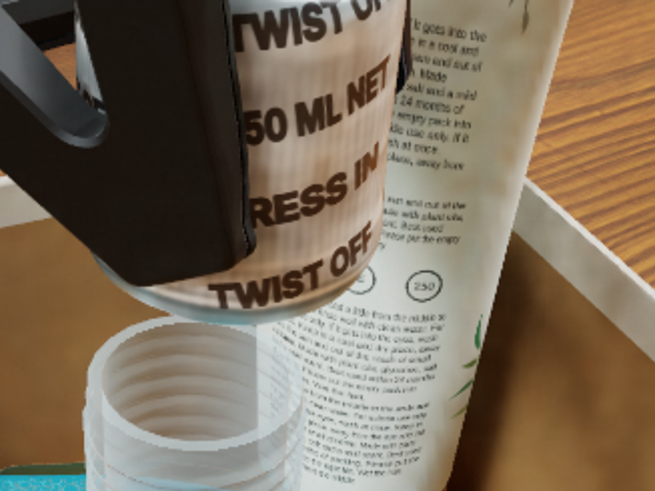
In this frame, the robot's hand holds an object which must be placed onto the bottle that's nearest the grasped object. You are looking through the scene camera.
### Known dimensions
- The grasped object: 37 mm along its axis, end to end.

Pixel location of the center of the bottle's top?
(196, 378)
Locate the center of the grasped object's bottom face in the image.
(229, 243)
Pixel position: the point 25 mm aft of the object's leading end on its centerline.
(242, 36)
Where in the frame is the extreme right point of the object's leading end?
(370, 253)
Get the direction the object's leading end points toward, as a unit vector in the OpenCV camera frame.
[-0.18, 0.71, 0.68]
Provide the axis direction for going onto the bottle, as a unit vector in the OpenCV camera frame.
[-0.16, 0.72, 0.67]
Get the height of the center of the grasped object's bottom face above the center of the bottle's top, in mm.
11.3 mm
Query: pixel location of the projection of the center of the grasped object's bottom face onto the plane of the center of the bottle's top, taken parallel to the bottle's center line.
(226, 324)
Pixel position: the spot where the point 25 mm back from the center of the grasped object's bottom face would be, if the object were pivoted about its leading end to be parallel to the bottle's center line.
(237, 35)
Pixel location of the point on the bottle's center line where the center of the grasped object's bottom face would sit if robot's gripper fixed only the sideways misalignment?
(198, 296)
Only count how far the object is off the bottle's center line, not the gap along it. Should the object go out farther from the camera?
No
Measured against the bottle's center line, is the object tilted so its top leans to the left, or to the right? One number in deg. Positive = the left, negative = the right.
-1
